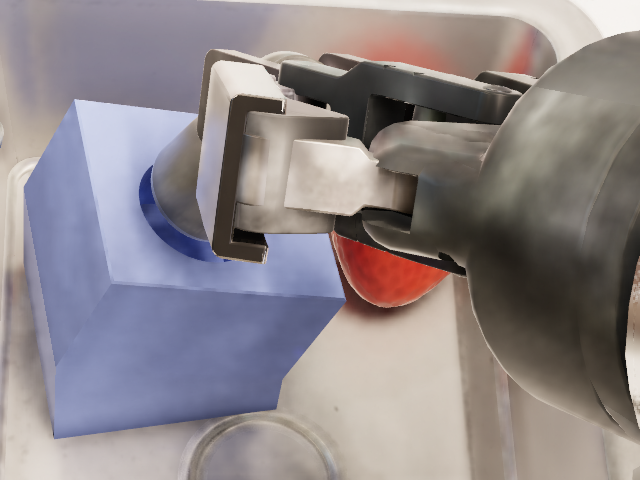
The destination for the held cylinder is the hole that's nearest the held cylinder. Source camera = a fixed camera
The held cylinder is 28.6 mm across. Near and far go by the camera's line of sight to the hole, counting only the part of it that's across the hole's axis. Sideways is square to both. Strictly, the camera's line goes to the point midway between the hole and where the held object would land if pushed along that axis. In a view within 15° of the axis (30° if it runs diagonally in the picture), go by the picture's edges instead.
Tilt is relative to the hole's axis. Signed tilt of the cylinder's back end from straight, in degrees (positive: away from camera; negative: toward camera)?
-8°

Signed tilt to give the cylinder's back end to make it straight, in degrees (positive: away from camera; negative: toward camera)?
+8°

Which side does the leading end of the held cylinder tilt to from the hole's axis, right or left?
left

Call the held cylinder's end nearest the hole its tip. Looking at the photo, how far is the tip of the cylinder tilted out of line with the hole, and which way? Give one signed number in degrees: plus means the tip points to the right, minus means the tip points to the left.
-9°
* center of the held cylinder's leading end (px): (198, 192)
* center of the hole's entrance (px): (199, 208)
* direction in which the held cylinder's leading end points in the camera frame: [-0.52, 0.39, 0.77]
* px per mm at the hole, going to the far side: 2.8
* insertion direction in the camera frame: [-0.44, 0.57, 0.70]
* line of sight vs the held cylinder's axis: 38 deg
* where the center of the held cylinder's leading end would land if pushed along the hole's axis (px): (190, 204)
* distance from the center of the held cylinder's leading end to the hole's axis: 2.5 mm
